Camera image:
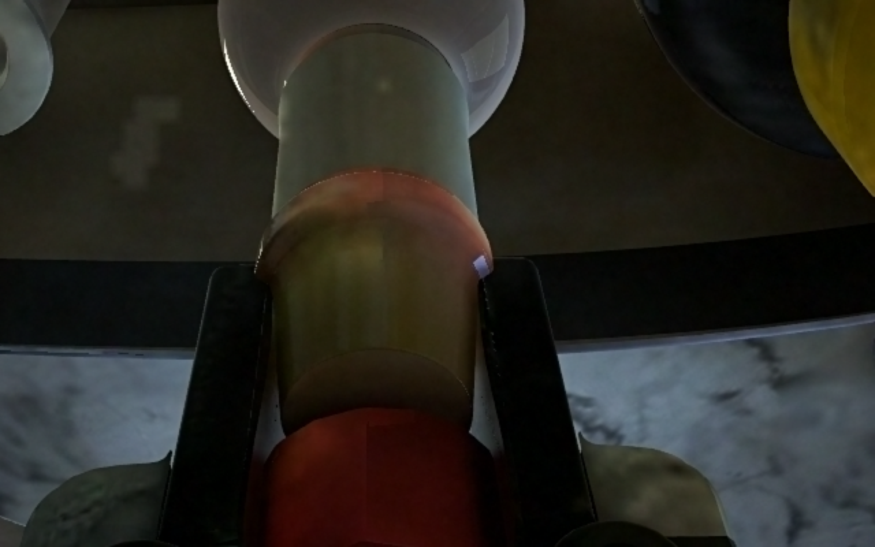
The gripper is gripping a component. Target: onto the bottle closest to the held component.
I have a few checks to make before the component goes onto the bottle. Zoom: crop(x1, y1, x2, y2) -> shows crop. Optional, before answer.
crop(240, 197, 590, 547)
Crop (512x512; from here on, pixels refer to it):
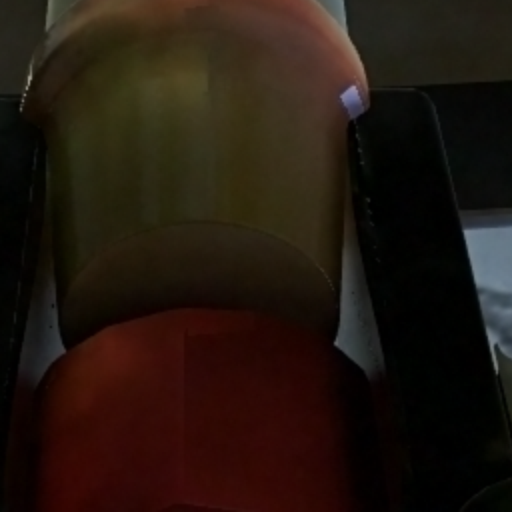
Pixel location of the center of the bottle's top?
(200, 325)
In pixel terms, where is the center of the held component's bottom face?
(203, 432)
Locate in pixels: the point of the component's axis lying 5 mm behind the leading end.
(205, 495)
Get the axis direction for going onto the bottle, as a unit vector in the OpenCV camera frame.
[-0.05, -0.62, 0.78]
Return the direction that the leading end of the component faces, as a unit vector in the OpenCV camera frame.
[-0.06, -0.62, 0.78]
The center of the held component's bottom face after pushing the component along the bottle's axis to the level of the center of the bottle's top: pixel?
(203, 402)
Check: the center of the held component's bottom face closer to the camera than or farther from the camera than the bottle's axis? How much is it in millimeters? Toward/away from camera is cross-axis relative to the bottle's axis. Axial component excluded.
Farther, 7.5 mm
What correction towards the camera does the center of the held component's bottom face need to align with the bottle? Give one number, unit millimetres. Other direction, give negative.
7.5
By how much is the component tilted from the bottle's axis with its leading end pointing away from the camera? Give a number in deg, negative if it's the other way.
-0.3
